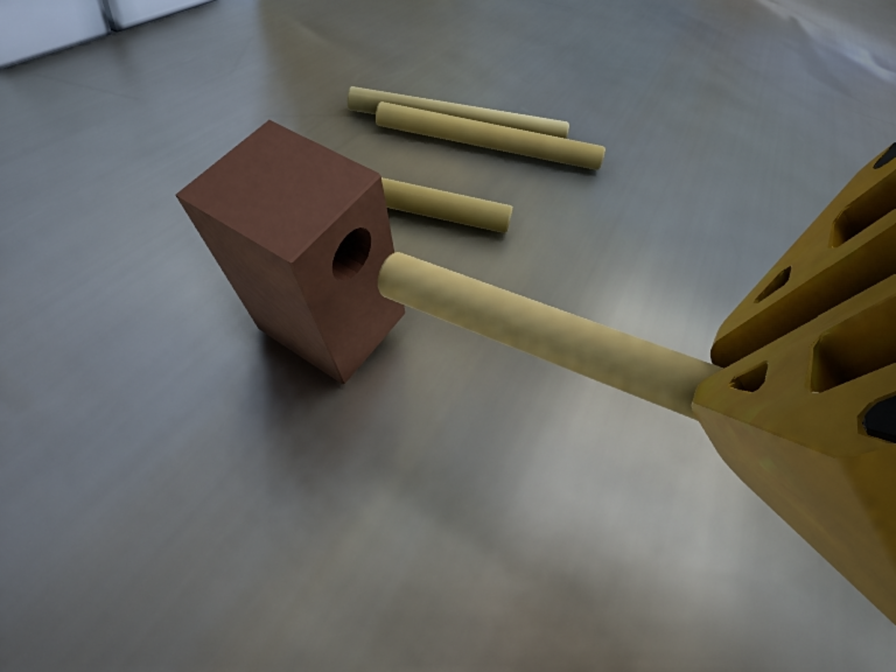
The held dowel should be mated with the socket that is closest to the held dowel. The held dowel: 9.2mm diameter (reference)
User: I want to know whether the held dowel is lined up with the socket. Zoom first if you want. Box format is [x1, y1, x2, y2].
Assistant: [240, 170, 510, 440]
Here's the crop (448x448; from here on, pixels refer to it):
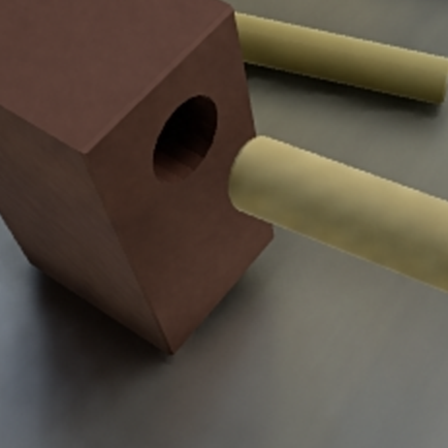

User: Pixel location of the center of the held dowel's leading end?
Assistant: (248, 171)

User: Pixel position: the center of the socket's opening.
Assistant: (186, 140)

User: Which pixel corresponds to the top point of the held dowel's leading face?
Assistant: (262, 135)

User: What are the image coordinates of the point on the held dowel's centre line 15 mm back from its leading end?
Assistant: (360, 214)

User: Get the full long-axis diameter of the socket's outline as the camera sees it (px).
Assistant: 99

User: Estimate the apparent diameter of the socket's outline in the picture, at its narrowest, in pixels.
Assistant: 51

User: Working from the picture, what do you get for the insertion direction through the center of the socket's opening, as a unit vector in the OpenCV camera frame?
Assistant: [-0.82, -0.47, 0.31]

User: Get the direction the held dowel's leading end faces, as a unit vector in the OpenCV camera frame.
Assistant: [-0.87, -0.35, 0.34]

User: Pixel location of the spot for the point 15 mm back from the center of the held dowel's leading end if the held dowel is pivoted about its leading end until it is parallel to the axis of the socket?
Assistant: (353, 230)

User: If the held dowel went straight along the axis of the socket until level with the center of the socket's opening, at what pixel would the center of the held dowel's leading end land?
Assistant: (193, 141)

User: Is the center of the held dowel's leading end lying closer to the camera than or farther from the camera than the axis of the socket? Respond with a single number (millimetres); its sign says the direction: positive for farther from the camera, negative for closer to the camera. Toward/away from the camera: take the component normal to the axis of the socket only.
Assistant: 1.5

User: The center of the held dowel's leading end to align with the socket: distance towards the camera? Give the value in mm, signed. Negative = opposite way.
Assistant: 1.5

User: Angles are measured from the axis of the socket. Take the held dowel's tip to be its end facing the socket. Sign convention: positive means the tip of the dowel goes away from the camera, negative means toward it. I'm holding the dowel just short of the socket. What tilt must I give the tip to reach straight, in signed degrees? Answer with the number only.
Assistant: -1.7

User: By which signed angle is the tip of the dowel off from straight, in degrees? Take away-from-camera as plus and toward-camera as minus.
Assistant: +1.7°

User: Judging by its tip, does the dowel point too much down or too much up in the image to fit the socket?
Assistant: down

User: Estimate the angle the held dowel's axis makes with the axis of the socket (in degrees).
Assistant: 7.7
